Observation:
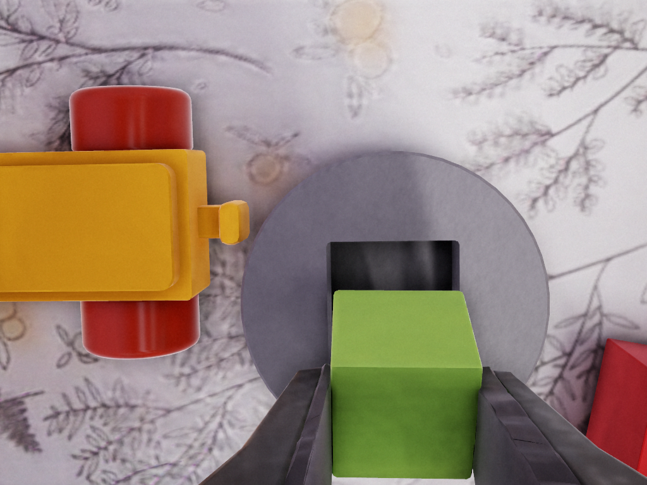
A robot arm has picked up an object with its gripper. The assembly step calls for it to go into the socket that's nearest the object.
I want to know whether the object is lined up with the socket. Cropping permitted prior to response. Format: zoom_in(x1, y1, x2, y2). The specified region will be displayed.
zoom_in(260, 160, 580, 480)
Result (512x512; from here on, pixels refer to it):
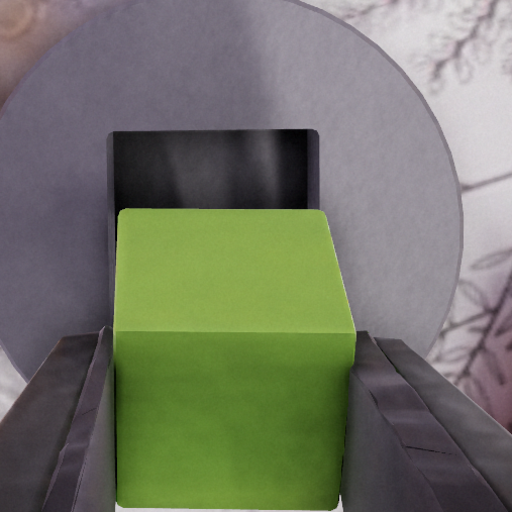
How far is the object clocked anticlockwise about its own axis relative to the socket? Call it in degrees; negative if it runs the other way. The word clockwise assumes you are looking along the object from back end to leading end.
-1
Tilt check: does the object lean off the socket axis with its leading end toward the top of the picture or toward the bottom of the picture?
Up
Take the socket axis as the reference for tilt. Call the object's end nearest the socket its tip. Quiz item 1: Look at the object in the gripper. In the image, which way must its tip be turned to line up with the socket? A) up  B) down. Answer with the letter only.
B
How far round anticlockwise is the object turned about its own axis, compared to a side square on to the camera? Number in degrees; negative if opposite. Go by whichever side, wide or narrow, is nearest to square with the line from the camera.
-6
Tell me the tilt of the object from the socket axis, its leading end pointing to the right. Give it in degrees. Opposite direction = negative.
-2
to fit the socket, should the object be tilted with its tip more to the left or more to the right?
right
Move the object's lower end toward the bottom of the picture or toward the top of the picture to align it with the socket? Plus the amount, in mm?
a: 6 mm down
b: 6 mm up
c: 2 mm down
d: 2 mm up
b
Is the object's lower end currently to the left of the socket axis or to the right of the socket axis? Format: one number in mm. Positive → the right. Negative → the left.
1
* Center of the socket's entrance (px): (213,234)
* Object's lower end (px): (218,291)
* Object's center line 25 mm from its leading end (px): (231,426)
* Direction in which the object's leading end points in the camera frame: [0.03, -0.46, 0.89]
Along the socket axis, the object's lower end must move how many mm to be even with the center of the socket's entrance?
Unclear when looking along the axis: probably 3 to 20 mm. A side view would help.
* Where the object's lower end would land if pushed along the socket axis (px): (217,280)
